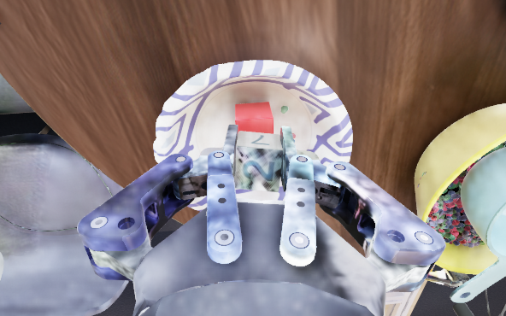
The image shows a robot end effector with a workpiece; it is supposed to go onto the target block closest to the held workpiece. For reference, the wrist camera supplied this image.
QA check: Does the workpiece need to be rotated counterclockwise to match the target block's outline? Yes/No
Yes
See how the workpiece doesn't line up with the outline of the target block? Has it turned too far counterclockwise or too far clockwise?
clockwise
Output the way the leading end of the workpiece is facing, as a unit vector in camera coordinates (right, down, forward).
[0.03, -0.39, 0.92]
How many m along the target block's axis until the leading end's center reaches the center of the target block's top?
0.0120 m
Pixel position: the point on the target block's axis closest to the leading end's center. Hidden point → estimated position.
(257, 161)
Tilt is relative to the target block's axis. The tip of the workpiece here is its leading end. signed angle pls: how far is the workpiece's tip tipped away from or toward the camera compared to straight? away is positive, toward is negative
+11°
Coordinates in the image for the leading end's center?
(257, 151)
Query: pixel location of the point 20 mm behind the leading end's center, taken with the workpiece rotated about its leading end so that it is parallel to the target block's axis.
(260, 168)
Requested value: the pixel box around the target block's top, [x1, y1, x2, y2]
[234, 116, 274, 183]
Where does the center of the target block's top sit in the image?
(256, 152)
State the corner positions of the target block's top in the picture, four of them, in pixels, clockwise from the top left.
(234, 119), (273, 116), (274, 180), (241, 183)
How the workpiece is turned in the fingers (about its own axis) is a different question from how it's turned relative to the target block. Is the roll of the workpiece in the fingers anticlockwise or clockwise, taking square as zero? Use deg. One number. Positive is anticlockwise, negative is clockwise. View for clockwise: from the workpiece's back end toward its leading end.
-3
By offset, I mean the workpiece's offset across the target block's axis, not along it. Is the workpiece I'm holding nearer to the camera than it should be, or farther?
It's nearer than it should be.
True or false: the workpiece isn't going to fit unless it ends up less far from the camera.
False
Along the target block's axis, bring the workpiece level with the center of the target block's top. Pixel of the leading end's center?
(256, 143)
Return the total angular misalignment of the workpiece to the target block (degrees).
12°
